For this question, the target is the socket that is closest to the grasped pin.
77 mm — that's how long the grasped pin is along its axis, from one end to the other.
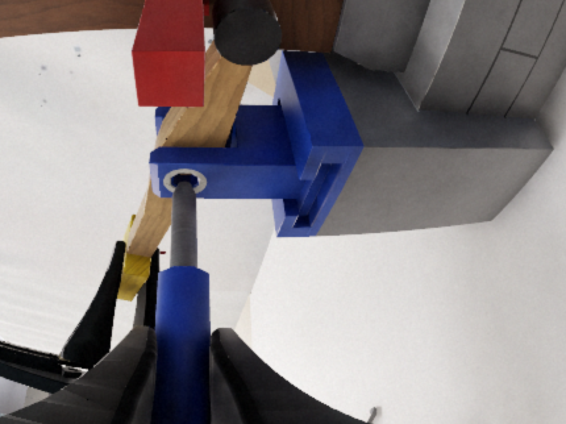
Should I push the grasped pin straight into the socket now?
No. Swing the grasped pin's back end 4° farther from the camera, pivoting on its leading end. Shift the grasped pin 0.8 mm farther from the camera. Then push it straight in.
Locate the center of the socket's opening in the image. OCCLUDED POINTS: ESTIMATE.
(184, 182)
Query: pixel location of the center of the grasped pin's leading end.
(184, 185)
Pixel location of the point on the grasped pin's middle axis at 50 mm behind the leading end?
(182, 329)
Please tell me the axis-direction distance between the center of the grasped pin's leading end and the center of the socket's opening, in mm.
1.8 mm
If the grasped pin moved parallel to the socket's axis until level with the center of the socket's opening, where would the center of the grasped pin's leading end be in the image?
(184, 180)
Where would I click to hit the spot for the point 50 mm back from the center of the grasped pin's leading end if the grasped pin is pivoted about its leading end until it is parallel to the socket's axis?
(180, 332)
